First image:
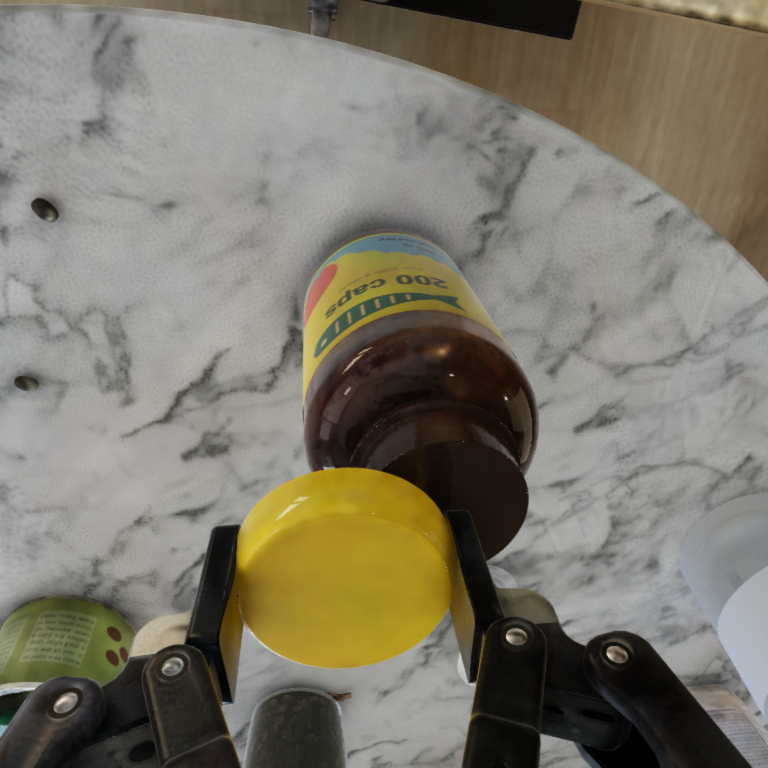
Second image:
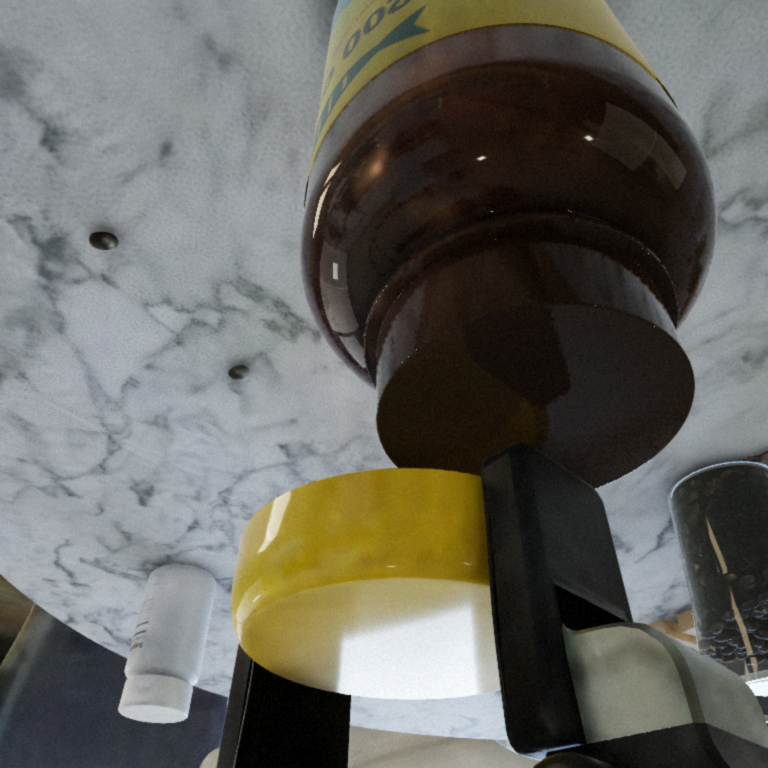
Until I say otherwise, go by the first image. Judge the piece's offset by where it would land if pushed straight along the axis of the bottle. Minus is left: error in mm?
-29.2 mm

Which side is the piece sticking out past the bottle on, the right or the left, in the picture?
left
